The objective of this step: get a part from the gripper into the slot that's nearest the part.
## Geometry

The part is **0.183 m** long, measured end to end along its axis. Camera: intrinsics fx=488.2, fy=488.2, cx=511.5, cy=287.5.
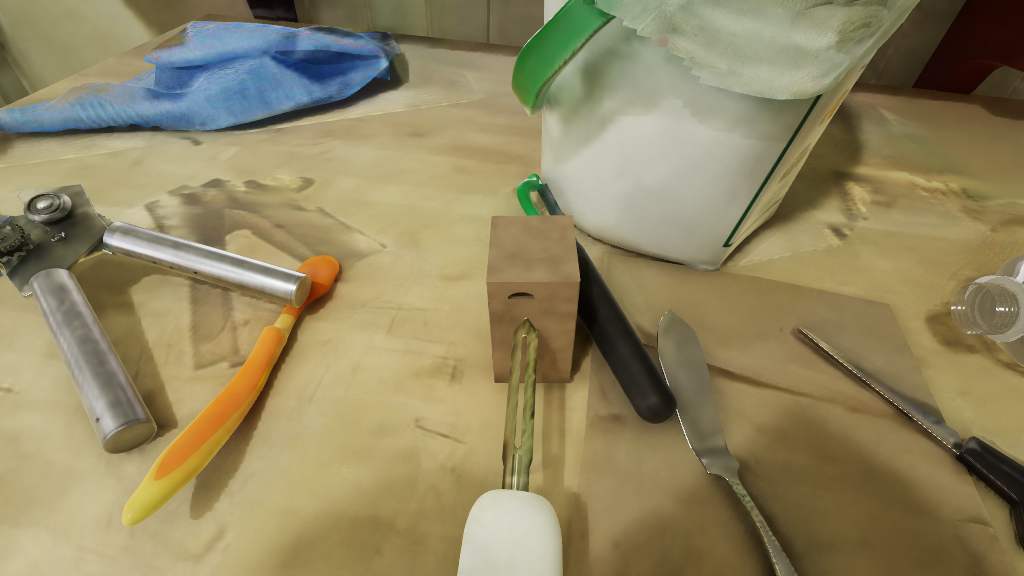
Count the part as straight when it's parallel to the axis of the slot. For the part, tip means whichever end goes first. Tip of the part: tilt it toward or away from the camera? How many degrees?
Away, 4°
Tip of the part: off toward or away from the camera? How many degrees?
Toward, 4°
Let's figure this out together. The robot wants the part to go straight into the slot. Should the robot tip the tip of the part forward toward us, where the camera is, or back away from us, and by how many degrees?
Back away from us, 4 degrees.
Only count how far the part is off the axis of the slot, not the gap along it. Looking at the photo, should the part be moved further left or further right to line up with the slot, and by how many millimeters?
Further left, 2.1 mm
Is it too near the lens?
No
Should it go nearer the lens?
Yes
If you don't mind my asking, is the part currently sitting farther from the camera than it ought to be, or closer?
farther
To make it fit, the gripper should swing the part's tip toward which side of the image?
Left
